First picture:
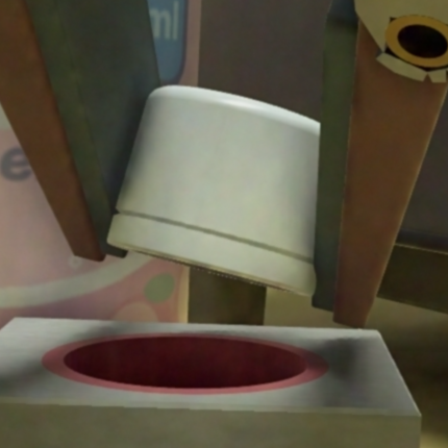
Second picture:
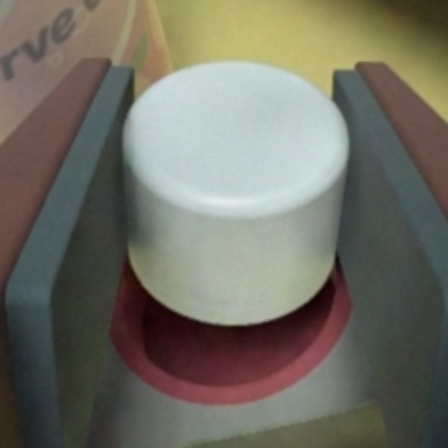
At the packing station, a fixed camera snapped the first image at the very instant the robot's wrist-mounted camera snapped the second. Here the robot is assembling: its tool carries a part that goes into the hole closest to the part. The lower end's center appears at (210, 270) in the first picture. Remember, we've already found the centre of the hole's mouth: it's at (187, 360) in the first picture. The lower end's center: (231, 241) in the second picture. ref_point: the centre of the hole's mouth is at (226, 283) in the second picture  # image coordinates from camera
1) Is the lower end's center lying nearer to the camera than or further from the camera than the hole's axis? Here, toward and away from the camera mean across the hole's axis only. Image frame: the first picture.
nearer

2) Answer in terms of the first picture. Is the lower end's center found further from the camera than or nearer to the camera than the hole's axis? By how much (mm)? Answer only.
0.6 mm nearer

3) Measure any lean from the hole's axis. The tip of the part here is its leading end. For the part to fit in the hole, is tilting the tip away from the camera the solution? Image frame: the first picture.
Yes

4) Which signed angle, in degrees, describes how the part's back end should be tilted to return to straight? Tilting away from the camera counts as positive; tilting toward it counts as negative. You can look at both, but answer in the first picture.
-9°

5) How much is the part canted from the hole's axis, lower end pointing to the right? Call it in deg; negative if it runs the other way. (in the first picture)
-13

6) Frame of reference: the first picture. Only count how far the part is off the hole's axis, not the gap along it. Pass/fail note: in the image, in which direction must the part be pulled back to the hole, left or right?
Left

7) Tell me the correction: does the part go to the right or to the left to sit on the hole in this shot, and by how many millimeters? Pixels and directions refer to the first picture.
To the left, 2.6 millimeters
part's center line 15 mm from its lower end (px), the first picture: (240, 154)
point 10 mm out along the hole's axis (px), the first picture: (189, 281)
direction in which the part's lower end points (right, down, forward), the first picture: [-0.25, 0.97, -0.02]
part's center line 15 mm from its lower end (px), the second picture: (235, 156)
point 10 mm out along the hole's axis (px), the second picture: (213, 249)
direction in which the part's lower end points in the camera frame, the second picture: [0.00, 0.72, 0.70]
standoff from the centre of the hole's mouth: 11.6 mm
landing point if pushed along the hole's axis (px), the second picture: (245, 282)
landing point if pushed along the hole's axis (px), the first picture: (207, 361)

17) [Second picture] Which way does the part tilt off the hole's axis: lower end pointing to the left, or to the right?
left

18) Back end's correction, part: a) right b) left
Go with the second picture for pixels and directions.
b
